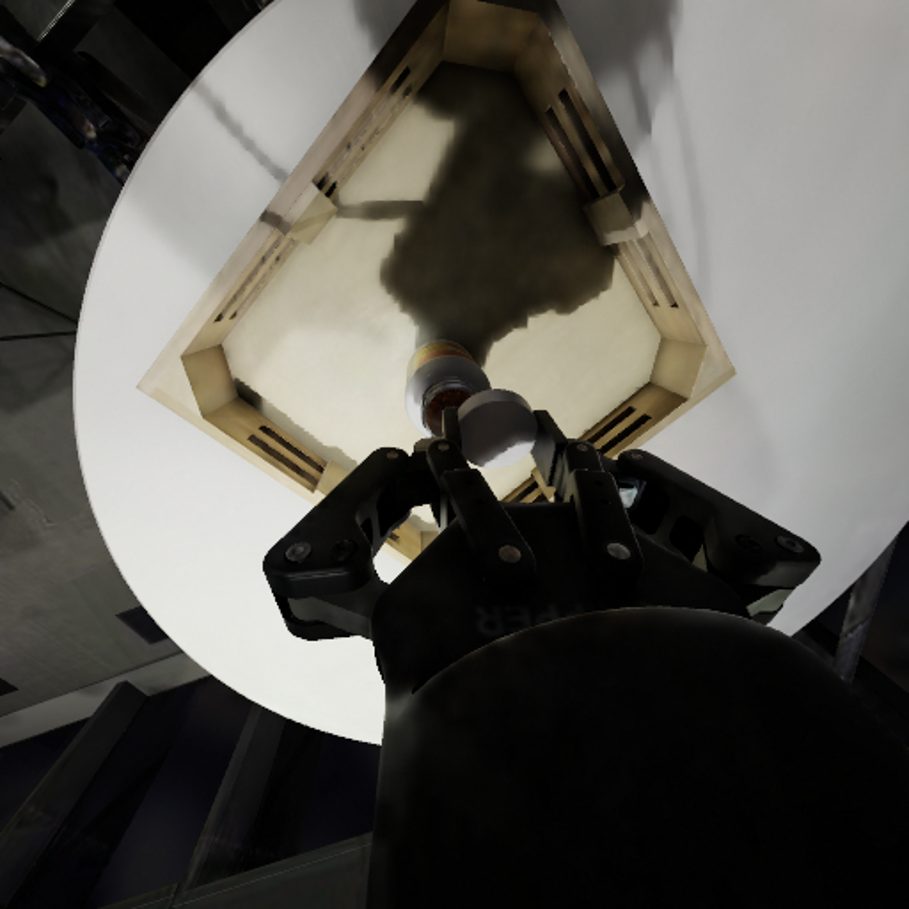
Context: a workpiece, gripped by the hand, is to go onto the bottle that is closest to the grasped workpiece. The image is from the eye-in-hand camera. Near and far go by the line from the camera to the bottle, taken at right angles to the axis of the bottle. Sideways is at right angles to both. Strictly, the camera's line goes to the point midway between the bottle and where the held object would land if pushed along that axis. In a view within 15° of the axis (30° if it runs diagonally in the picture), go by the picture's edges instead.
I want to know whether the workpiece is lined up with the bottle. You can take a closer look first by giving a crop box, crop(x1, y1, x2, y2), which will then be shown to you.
crop(390, 280, 620, 510)
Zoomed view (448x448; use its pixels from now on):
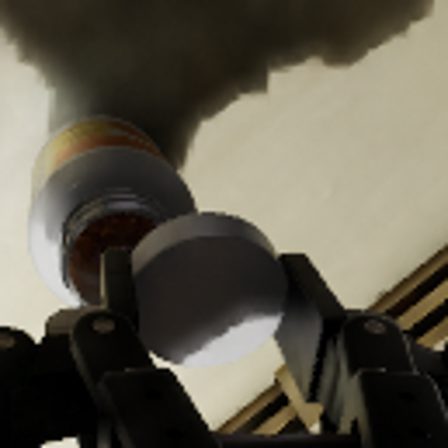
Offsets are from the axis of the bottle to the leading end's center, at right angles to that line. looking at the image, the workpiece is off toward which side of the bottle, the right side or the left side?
the right side
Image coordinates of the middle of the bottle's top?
x=123, y=265
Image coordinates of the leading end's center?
x=201, y=282
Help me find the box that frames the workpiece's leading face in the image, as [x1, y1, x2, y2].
[123, 211, 279, 343]
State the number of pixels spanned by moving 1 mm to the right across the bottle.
3.4
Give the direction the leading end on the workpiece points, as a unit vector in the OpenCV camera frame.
[-0.04, -0.62, 0.78]
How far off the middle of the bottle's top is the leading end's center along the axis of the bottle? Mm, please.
Hard to tell at this size: about 10 to 31 mm. A closer look would settle it.
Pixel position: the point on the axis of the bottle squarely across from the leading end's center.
x=132, y=296
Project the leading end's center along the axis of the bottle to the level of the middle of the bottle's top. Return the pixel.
x=184, y=253
